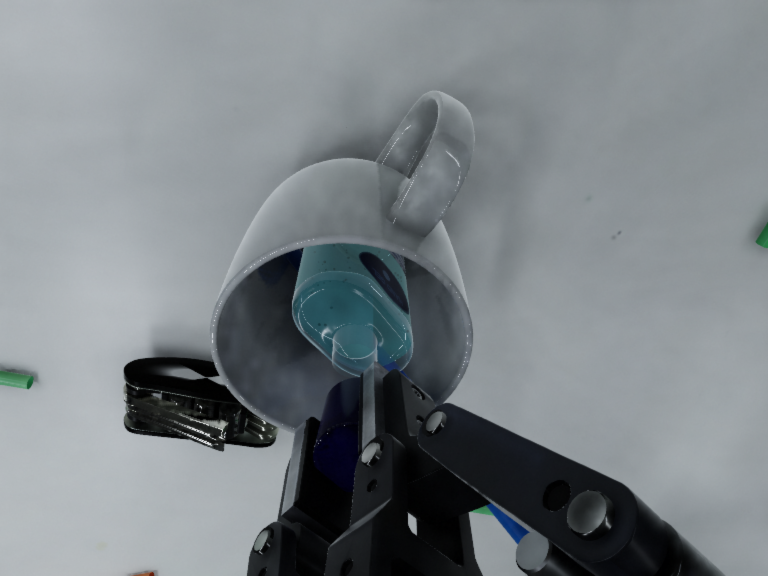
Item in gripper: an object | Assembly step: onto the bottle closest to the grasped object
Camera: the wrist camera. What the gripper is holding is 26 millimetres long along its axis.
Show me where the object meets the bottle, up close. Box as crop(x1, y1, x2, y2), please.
crop(260, 240, 570, 550)
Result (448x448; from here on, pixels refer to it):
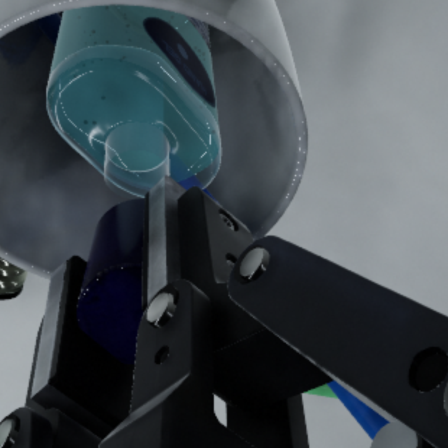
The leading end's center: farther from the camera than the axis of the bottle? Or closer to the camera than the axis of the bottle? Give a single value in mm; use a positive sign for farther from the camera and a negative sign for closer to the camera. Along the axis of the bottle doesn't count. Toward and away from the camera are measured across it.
8
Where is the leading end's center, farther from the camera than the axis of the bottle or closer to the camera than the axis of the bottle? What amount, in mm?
farther, 8 mm
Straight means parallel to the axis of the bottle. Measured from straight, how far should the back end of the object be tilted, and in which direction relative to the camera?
14.4°, away from the camera
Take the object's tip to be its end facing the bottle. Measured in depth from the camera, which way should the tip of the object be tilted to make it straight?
Toward the camera
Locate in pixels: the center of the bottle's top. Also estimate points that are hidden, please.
(139, 146)
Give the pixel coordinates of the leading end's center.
(144, 242)
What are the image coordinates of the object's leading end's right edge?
(194, 244)
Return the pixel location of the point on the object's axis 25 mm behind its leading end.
(136, 313)
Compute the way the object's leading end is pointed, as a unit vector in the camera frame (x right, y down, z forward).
[0.02, -0.34, 0.94]
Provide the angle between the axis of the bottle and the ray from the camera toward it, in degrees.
40.0°
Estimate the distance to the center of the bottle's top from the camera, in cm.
19.2 cm
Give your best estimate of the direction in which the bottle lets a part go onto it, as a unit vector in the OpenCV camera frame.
[-0.02, -0.57, 0.82]
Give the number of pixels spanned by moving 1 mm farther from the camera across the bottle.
3.2
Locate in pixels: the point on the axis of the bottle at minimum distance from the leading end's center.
(136, 214)
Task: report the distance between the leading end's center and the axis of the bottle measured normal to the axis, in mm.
9 mm
